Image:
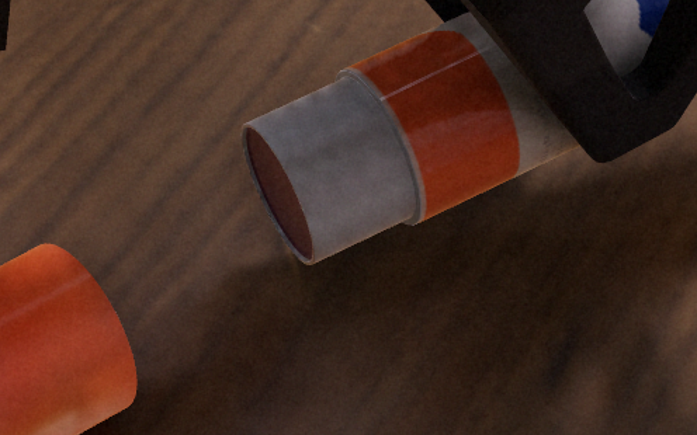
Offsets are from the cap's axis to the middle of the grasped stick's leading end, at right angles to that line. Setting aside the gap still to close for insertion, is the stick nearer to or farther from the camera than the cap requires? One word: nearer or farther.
nearer
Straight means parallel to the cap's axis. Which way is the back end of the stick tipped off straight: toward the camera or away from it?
The back end is tipped toward the camera.
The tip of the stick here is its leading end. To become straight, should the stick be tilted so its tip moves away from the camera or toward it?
It should be tilted so its tip moves toward the camera.
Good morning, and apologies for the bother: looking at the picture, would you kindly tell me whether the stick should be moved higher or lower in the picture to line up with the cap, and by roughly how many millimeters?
Lower, by 4 mm
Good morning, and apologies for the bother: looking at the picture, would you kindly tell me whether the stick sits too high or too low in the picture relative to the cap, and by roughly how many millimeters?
Too high, by 4 mm
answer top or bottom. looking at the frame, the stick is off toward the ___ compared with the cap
top
